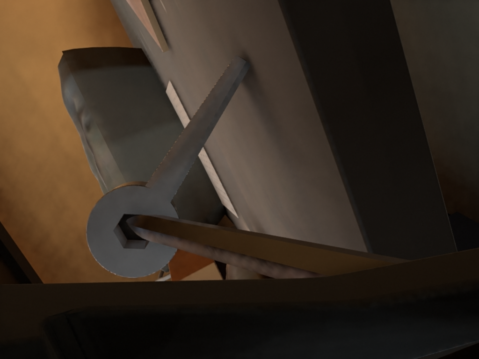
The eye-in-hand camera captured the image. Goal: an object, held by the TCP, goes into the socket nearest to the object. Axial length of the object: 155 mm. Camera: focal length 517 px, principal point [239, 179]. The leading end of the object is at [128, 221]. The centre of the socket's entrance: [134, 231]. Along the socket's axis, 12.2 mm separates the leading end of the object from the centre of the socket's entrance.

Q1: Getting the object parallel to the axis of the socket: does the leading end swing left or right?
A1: Right
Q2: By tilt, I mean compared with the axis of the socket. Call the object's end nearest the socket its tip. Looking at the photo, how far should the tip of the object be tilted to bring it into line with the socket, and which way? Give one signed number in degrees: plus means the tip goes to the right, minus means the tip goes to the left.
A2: 23.7°
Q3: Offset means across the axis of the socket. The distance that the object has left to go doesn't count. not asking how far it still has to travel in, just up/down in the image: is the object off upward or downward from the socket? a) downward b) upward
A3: b
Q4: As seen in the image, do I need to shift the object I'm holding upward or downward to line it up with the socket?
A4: downward
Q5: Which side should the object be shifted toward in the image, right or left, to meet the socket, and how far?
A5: Right, 1.3 mm
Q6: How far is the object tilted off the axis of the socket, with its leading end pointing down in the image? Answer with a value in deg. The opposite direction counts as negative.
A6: 1.1
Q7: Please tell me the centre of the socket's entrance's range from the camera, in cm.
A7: 19.0 cm
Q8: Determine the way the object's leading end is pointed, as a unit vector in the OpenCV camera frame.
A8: [-0.53, -0.01, 0.84]
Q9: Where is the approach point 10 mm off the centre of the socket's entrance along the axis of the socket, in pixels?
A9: [132, 235]
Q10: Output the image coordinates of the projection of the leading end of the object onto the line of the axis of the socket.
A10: [132, 236]
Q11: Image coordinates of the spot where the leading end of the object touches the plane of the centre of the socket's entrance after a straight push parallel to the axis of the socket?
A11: [130, 217]
